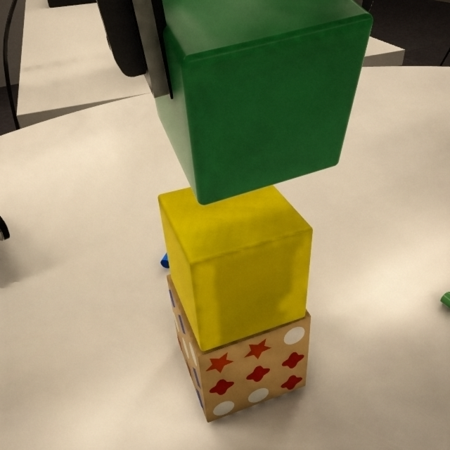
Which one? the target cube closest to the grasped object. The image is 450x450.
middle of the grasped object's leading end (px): (243, 140)
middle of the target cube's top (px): (230, 209)
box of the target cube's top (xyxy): [156, 168, 315, 264]
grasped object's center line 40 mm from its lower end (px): (244, 29)
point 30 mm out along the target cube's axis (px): (226, 142)
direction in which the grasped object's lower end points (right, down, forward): [0.03, 0.62, 0.79]
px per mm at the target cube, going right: 2.5
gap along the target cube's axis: 33.2 mm
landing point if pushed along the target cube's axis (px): (245, 217)
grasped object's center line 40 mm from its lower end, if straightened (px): (240, 16)
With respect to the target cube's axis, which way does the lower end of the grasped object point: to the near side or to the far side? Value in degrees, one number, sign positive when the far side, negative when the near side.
+15
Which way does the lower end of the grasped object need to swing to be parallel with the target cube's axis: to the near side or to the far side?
near side
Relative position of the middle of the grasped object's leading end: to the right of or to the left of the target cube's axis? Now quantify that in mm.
right, 6.0 mm
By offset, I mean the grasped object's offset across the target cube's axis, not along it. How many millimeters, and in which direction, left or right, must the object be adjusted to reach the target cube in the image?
6.0 mm, left
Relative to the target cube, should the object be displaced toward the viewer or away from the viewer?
Away from the viewer
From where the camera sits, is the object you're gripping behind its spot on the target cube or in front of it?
In front
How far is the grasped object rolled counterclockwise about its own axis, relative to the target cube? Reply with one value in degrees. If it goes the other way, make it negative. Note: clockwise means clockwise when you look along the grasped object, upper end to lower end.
-1
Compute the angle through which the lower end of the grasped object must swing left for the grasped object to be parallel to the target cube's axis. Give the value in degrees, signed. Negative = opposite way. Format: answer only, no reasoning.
-1
